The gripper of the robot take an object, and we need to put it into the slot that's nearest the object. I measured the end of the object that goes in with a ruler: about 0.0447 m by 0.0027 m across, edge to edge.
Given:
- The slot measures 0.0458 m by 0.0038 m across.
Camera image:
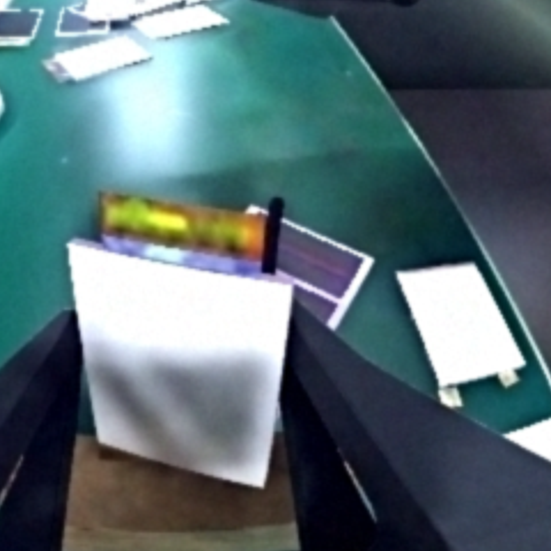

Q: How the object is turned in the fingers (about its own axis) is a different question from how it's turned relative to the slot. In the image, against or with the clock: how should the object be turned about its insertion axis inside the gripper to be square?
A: against the clock
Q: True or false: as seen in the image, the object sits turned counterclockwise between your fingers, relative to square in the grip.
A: False
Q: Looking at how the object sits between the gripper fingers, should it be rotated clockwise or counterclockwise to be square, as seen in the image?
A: Counterclockwise
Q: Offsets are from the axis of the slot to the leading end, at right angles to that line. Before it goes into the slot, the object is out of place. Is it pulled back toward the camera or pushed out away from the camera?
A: Pulled back
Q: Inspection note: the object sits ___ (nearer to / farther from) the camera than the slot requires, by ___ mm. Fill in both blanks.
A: Nearer to, 5.6 mm
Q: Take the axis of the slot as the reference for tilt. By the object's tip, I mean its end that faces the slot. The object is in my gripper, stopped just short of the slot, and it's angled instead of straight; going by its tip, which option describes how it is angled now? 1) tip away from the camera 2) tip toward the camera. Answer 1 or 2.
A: 2
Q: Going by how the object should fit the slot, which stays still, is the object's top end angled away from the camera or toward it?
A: The top end is angled 15 degrees away from the camera.
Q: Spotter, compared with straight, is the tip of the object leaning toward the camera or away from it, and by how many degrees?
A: Toward the camera, 15°
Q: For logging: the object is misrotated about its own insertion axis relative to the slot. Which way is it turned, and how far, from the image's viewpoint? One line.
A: clockwise 22 degrees
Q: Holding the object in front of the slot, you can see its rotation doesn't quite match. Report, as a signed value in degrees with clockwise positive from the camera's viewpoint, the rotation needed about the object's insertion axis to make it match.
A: -22 degrees
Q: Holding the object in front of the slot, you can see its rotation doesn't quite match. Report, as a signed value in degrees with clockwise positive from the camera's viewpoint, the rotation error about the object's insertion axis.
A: +22 degrees
